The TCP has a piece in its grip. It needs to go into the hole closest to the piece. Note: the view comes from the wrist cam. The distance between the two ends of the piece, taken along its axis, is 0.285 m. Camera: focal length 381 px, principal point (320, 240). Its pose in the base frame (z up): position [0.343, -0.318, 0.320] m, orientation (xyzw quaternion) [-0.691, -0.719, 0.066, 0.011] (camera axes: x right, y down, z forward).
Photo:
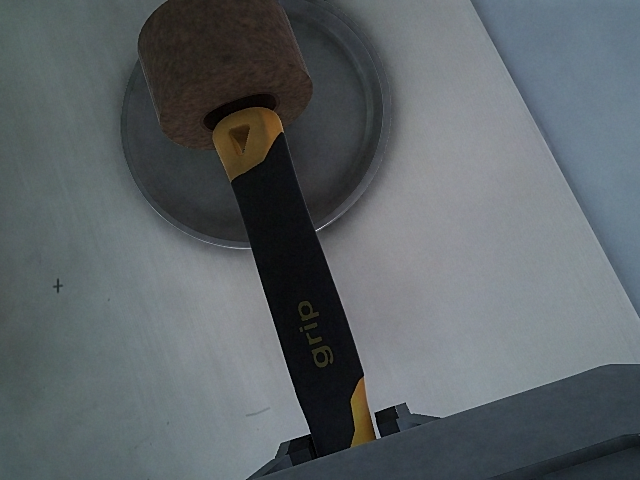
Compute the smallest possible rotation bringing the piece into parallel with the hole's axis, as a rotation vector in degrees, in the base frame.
[-3, 6, 0]

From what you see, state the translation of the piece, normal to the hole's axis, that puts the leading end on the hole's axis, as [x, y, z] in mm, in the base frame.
[0.3, -0.8, -4.9]

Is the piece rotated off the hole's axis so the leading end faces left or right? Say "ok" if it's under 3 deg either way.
ok

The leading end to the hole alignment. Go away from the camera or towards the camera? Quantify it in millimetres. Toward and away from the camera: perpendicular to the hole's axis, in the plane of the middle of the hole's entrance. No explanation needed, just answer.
5.0 mm away

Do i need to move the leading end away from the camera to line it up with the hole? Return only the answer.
yes

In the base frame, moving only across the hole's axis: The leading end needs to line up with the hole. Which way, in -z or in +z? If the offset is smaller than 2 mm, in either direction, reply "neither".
-z

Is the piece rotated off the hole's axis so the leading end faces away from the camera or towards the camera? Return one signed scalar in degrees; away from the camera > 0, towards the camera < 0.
7

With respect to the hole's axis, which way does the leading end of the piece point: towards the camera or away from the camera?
away
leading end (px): (243, 118)
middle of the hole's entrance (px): (240, 113)
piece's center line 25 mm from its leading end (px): (256, 159)
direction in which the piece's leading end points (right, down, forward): [-0.31, -0.92, 0.25]
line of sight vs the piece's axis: 56 deg
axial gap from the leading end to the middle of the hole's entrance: 6.2 mm
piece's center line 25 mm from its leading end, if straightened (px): (257, 161)
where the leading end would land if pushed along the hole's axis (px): (239, 108)
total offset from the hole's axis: 5.0 mm
